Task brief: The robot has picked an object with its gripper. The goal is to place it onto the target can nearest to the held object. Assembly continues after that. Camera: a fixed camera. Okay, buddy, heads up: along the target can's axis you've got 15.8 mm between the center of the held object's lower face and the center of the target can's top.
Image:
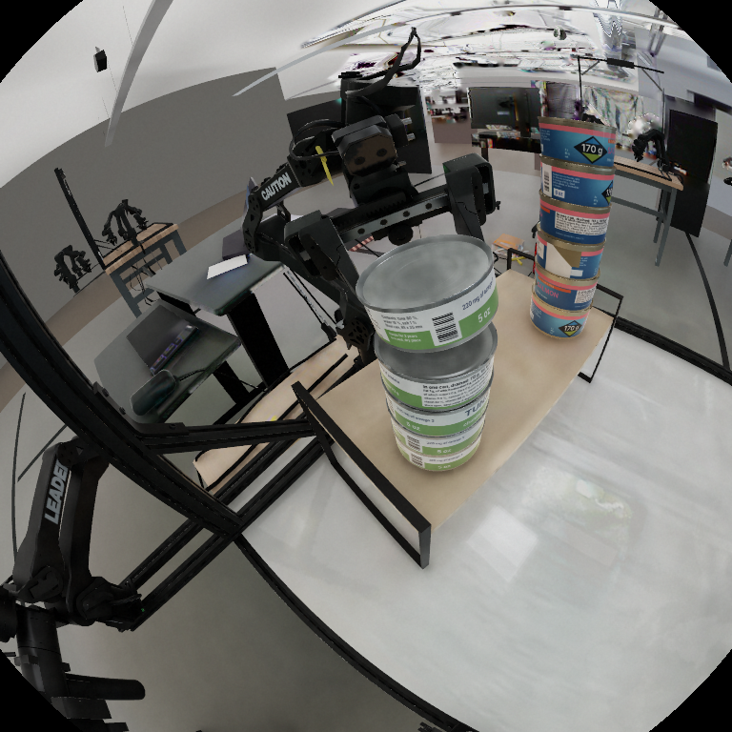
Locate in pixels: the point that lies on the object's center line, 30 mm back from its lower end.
(424, 272)

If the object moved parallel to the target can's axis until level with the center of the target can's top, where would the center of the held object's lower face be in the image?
(437, 329)

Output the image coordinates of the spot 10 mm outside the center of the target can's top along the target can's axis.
(434, 322)

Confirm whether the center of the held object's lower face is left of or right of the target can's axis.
right

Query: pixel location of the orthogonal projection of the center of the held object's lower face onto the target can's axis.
(433, 314)

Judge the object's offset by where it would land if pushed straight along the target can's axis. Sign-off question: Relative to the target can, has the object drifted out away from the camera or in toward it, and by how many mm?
Out away from the camera, 4.0 mm

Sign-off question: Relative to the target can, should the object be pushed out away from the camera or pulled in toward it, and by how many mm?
In toward the camera, 4.0 mm

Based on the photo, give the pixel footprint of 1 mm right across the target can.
1.5

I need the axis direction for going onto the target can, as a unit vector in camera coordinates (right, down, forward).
[0.19, 0.69, 0.70]

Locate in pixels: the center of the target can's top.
(435, 333)

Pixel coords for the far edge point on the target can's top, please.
(433, 298)

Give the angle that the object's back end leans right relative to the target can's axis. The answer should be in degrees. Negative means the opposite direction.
-11

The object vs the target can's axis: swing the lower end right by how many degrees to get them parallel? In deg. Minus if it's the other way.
-11

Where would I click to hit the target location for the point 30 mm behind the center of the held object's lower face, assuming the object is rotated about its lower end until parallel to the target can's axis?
(433, 271)

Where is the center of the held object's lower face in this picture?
(436, 311)
